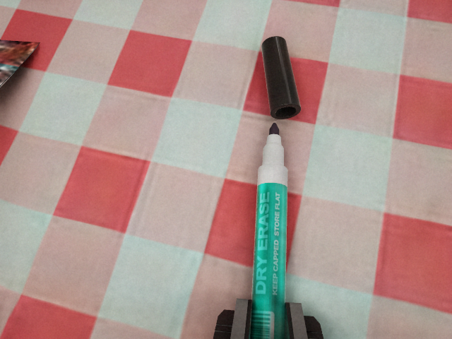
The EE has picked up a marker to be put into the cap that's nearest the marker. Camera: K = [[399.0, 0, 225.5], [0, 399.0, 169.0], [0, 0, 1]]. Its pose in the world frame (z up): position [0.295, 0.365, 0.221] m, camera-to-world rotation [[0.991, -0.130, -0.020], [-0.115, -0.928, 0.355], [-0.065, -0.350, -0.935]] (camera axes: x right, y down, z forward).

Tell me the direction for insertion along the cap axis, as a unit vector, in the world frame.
[0.01, 1.00, 0.00]
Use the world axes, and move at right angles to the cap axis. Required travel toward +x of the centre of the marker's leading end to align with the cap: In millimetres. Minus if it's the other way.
+7
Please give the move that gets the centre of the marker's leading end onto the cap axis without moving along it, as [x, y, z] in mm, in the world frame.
[6.7, -0.1, 0.3]
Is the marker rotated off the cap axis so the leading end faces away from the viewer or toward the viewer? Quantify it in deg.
4 deg away
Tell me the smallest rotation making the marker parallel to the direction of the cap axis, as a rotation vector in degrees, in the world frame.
[2, 0, 10]
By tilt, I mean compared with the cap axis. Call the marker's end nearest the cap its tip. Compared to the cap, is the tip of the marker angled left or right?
Right.
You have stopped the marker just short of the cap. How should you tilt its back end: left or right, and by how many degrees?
Right, 10°
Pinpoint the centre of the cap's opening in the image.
(285, 112)
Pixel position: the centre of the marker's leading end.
(274, 123)
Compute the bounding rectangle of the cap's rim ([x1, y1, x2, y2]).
[275, 106, 296, 117]
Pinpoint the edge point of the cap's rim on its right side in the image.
(296, 110)
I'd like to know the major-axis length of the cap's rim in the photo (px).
21
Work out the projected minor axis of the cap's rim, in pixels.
10
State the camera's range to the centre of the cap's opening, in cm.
21.5 cm
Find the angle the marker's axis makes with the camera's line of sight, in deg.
61
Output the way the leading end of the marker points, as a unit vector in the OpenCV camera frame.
[0.08, -0.92, 0.38]
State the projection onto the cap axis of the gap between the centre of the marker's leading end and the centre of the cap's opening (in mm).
5
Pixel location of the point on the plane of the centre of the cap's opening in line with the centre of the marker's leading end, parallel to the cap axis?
(273, 114)
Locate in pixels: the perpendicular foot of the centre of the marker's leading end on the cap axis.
(287, 121)
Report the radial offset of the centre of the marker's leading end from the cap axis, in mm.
7
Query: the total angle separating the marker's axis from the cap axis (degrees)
10
